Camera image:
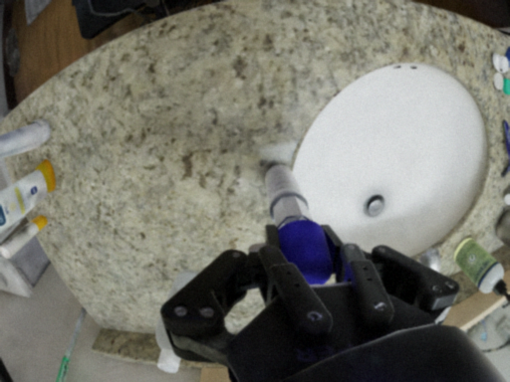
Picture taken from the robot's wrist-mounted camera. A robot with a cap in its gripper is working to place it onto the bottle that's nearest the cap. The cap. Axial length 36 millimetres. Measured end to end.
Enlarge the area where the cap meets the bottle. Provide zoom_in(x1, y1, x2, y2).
zoom_in(230, 170, 360, 300)
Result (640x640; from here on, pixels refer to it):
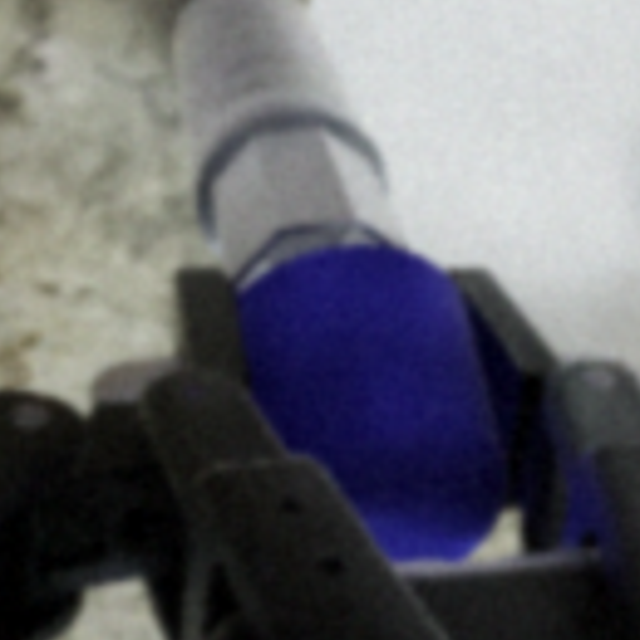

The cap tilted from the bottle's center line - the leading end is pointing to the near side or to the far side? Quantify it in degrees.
11° to the near side

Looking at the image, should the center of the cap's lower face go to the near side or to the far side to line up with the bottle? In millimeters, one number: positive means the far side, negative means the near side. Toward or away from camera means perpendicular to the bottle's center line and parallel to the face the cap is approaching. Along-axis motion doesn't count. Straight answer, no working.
2.0

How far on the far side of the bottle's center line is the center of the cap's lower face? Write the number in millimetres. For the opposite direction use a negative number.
-2.0

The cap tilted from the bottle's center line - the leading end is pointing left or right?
Right

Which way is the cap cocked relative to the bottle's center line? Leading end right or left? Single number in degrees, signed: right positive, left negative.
6
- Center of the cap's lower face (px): [342, 335]
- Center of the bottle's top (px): [323, 301]
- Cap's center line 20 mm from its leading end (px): [361, 444]
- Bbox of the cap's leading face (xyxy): [218, 244, 465, 413]
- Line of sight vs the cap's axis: 48°
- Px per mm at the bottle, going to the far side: 5.2
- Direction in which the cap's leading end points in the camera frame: [0.01, -0.58, 0.81]
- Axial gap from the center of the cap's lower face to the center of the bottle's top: 12.6 mm
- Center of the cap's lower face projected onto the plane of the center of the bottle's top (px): [328, 289]
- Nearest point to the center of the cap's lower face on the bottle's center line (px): [338, 348]
